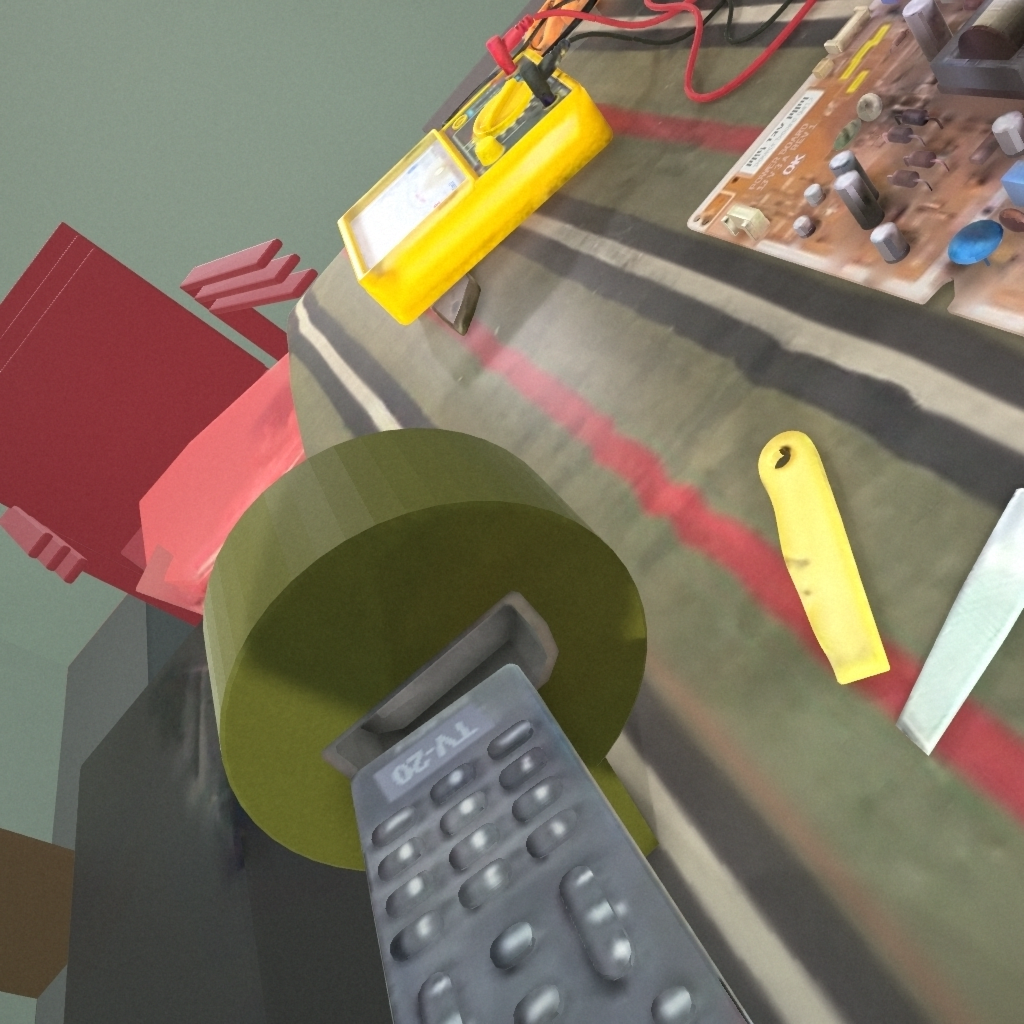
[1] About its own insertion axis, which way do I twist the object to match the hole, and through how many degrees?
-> Counterclockwise, through 5.7 degrees.
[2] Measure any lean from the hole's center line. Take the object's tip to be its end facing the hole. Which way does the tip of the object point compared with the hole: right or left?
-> Right
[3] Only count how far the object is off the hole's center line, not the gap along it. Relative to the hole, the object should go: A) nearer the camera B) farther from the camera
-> A
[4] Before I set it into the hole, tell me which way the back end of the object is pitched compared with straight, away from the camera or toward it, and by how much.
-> Toward the camera by 10.0°
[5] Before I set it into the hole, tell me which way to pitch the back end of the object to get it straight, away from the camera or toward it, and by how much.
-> Away from the camera by 10.0°
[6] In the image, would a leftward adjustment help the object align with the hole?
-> No
